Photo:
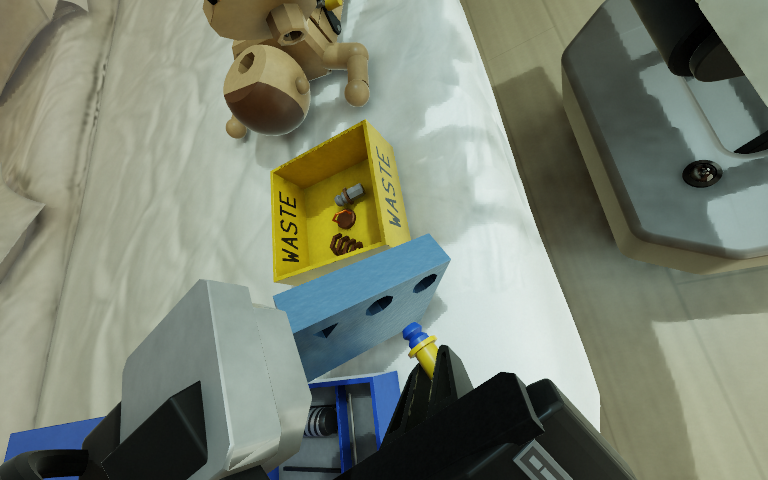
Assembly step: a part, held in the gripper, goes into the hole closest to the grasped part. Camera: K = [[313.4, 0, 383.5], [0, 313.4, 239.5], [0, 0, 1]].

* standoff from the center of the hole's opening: 20.8 mm
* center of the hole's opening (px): (379, 305)
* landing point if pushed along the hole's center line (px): (391, 300)
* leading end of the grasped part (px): (408, 326)
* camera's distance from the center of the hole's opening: 20.7 cm
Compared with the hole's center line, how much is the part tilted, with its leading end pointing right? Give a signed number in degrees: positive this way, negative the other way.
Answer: -0.9
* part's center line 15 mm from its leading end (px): (423, 347)
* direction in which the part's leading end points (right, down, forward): [-0.54, -0.71, 0.45]
